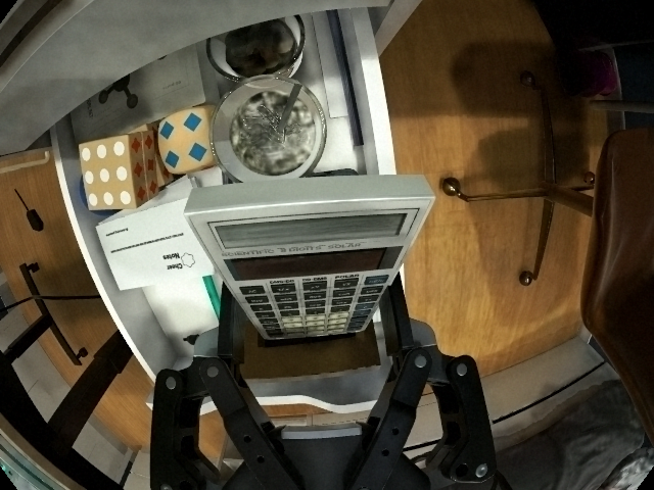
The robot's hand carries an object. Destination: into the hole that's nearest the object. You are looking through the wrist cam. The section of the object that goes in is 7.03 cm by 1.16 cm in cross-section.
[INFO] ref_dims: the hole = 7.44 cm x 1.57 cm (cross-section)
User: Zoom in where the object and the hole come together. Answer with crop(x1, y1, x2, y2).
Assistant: crop(130, 80, 450, 400)
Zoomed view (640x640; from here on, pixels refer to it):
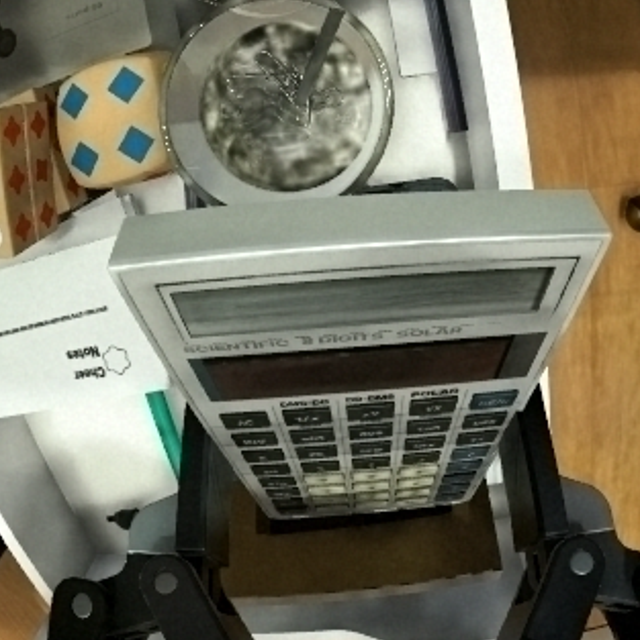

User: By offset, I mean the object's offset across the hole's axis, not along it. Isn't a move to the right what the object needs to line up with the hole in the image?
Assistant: No

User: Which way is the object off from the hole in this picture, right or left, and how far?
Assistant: Right, 8.3 mm

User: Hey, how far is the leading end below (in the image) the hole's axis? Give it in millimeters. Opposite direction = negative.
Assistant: -0.4

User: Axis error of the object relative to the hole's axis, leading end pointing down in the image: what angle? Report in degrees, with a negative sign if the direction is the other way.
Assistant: 0

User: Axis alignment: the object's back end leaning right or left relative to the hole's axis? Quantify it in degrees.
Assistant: 9° right
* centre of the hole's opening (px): (350, 507)
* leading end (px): (368, 498)
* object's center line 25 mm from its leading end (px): (367, 477)
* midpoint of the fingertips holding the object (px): (364, 381)
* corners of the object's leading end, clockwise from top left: (272, 490), (461, 474), (466, 502), (273, 519)
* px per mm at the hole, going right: 2.7
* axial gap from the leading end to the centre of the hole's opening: 9.5 mm
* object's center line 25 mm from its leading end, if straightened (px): (355, 476)
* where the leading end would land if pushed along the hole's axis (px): (373, 505)
